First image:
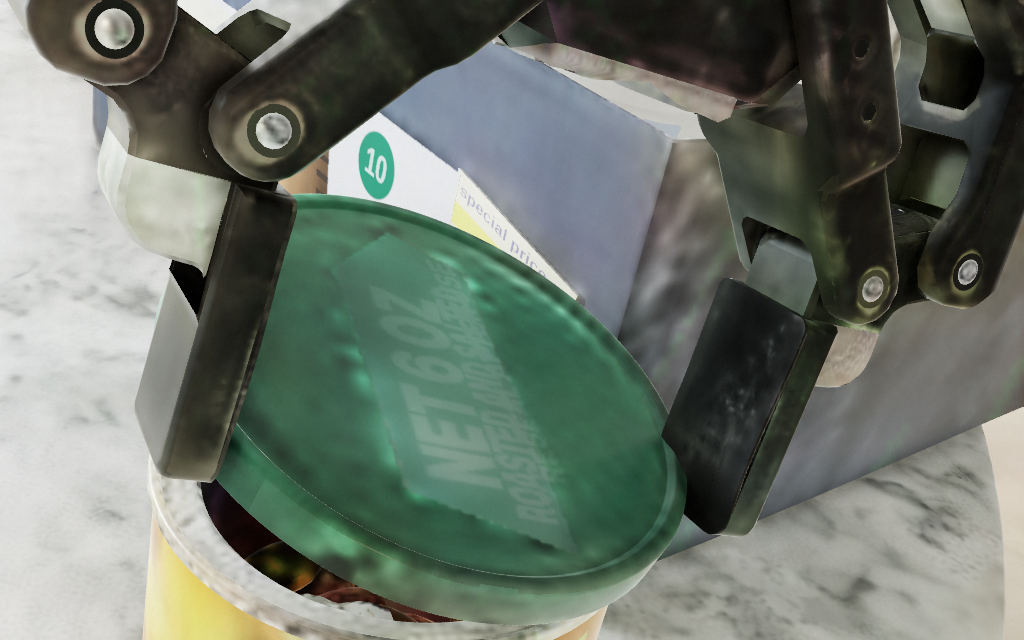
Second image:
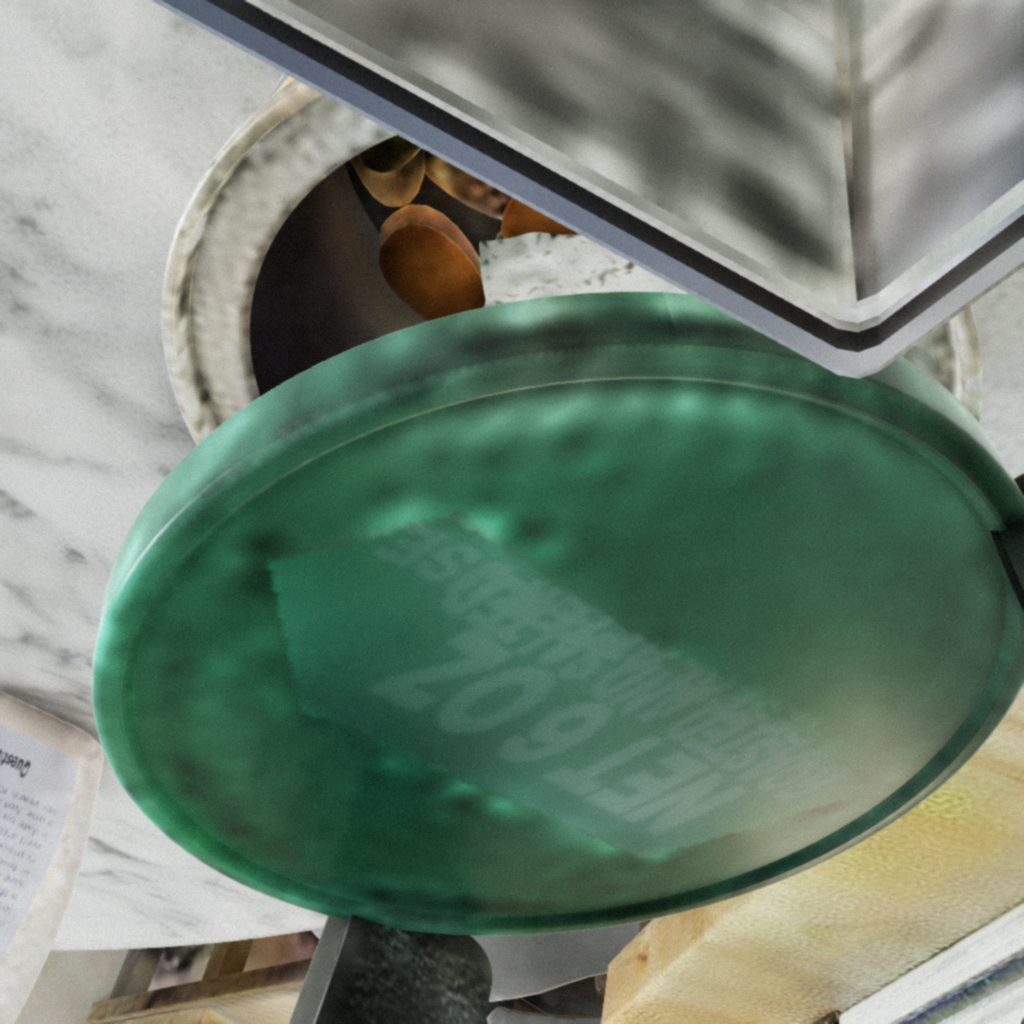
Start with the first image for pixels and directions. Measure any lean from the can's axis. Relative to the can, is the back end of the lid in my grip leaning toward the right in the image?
Yes
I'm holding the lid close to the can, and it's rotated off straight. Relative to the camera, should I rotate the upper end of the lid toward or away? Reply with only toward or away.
away
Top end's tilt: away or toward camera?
toward
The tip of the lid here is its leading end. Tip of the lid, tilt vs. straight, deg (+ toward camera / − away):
-4°
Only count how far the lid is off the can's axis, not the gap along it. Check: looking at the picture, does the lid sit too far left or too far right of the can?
Too far right
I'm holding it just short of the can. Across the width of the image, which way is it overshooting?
To the right.
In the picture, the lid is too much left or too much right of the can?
Too much right
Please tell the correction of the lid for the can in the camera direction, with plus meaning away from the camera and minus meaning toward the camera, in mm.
+11.2 mm
